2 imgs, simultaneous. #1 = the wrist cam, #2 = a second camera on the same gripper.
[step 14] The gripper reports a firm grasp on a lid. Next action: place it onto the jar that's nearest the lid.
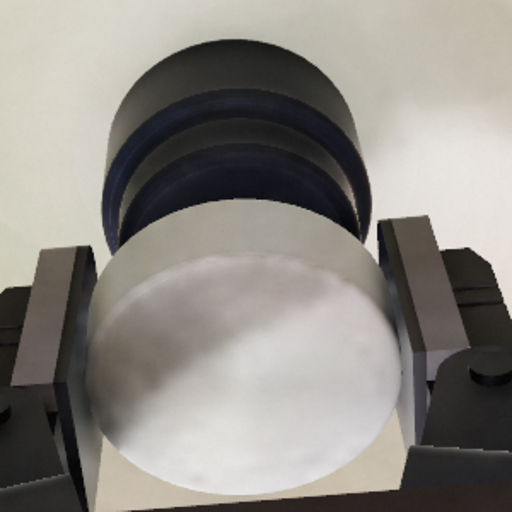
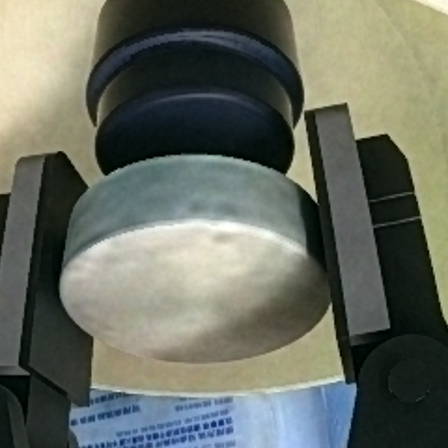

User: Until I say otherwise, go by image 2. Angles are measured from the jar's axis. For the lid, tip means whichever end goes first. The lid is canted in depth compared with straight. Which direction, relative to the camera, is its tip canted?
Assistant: Away from the camera
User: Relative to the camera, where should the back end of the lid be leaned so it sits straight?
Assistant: Away from the camera
